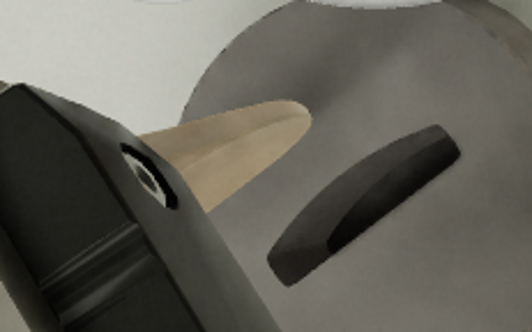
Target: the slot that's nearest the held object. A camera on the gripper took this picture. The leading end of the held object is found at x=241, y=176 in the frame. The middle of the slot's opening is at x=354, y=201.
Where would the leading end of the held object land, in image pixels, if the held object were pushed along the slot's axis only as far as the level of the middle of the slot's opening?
x=310, y=169
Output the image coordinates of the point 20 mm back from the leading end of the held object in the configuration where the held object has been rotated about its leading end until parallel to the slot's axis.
x=179, y=182
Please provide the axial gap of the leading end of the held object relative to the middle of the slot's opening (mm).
27.5 mm
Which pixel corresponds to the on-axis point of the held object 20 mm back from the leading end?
x=197, y=177
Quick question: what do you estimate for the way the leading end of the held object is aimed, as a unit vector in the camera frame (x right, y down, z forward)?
[0.30, -0.05, 0.95]
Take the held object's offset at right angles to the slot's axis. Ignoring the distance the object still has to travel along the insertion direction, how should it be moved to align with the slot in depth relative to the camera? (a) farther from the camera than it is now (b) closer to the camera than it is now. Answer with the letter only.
b
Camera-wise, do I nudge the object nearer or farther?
nearer
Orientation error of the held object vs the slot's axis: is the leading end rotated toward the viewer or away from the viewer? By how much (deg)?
away, 7 degrees
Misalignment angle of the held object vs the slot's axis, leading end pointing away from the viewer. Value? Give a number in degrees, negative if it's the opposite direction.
7
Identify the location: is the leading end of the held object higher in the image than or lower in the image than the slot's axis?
higher
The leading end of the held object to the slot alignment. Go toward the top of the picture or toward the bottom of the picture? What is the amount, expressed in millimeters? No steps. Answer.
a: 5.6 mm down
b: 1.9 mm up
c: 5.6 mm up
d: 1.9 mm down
a
